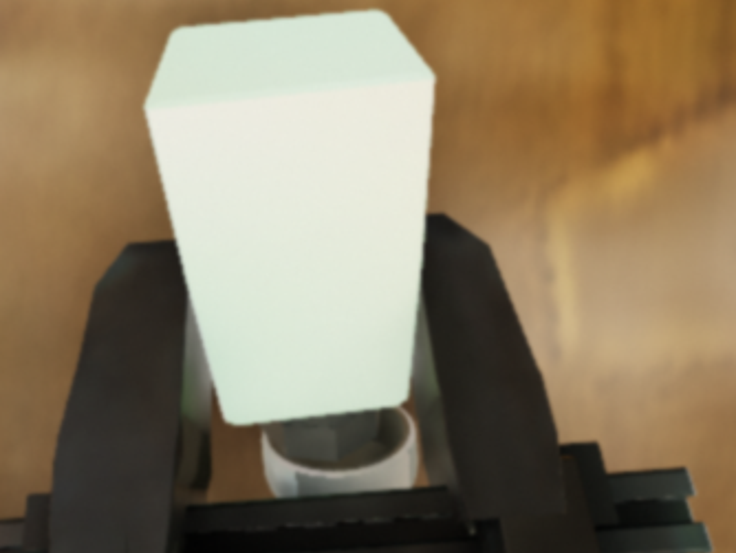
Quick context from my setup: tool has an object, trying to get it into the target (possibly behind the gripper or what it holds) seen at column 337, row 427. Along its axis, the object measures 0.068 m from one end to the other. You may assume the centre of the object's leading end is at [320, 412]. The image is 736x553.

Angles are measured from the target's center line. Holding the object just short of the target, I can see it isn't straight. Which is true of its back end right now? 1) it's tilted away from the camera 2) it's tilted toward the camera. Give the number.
2

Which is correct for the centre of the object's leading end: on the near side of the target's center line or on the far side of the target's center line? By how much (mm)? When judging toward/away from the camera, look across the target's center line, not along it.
Near side, 0.4 mm
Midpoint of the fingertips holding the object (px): [300, 243]
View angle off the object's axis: 46 deg
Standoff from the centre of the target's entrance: 3.4 mm
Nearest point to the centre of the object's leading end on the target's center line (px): [336, 410]
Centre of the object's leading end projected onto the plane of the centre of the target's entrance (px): [321, 430]
